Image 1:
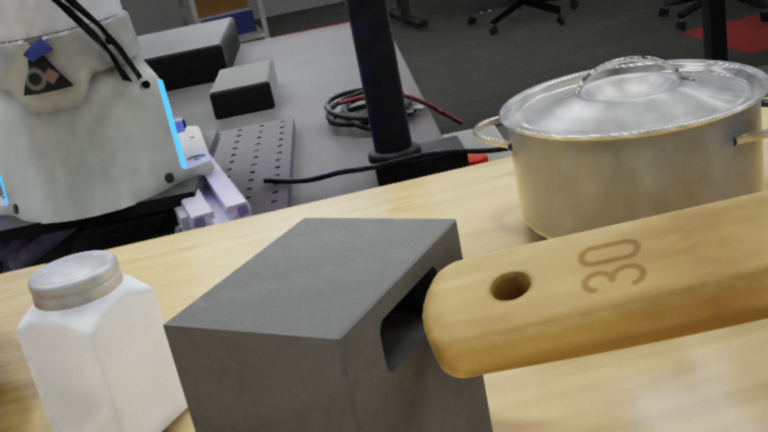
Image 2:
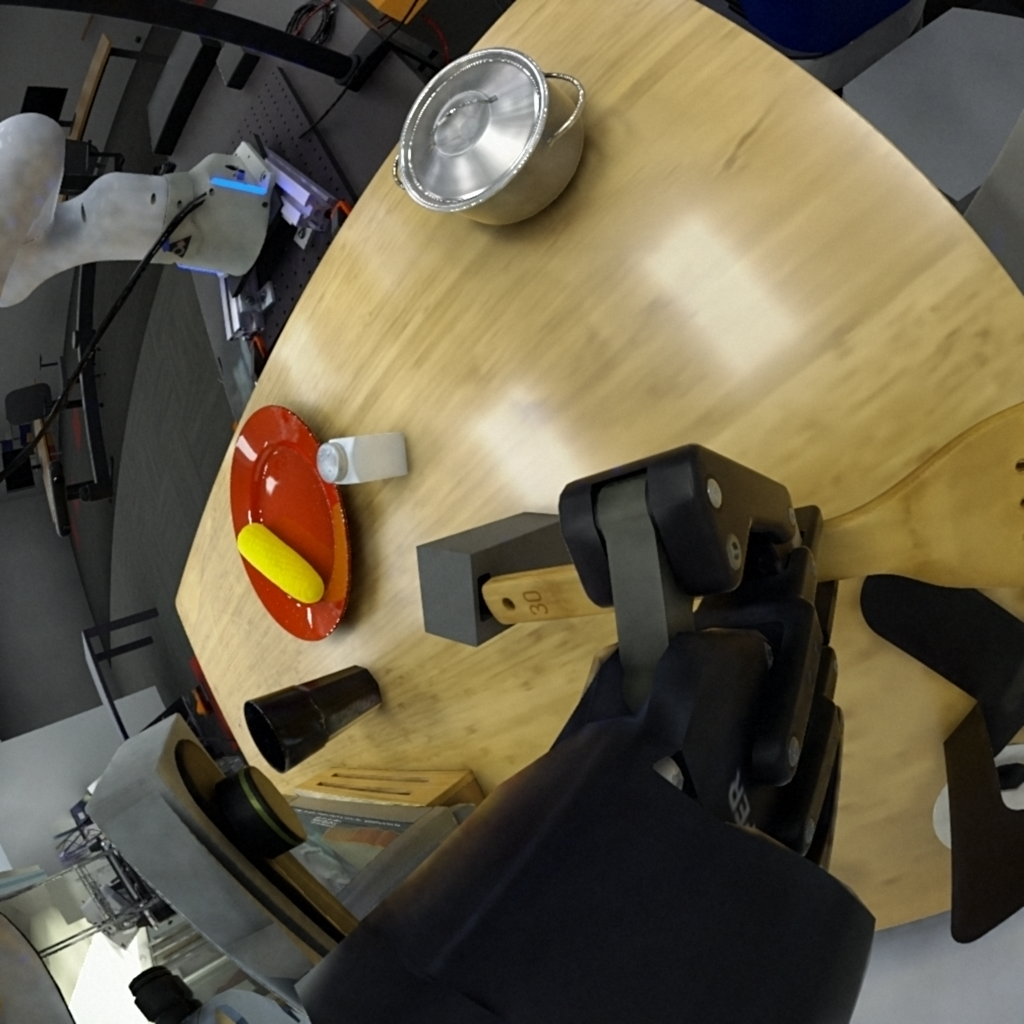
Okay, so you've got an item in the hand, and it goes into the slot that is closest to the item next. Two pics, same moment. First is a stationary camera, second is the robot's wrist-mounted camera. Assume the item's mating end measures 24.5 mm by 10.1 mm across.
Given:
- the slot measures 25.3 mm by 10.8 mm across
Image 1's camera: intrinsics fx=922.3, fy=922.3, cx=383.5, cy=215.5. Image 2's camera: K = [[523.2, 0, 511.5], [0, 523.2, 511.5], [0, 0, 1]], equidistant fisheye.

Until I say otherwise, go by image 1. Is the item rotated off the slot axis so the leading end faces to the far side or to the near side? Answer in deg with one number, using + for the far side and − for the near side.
-12
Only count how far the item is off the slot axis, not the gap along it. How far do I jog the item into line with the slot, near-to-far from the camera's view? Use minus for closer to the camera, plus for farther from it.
+1 mm
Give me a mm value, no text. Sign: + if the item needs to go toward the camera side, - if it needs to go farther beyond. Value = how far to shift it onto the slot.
-1
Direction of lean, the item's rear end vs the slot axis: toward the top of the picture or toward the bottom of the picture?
up
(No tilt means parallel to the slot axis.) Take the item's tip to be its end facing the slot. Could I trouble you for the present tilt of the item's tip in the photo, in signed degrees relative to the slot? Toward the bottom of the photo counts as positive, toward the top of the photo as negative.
+14°
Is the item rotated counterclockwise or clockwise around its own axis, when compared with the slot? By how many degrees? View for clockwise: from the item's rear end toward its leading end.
counterclockwise, 15°
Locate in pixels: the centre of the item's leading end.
[427, 324]
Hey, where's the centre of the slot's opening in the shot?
[413, 317]
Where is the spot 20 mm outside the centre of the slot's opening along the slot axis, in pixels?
[512, 324]
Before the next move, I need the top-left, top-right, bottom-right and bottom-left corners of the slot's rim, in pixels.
[435, 263], [444, 311], [389, 377], [377, 324]
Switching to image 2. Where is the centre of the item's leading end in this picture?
[491, 601]
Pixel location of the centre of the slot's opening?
[485, 597]
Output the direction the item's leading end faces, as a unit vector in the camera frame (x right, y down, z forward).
[-0.69, 0.21, 0.69]
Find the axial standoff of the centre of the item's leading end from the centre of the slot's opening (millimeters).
4 mm
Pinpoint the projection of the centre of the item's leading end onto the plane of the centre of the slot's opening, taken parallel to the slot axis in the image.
[485, 600]
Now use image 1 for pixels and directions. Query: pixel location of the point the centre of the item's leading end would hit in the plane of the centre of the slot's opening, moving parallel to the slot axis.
[409, 322]
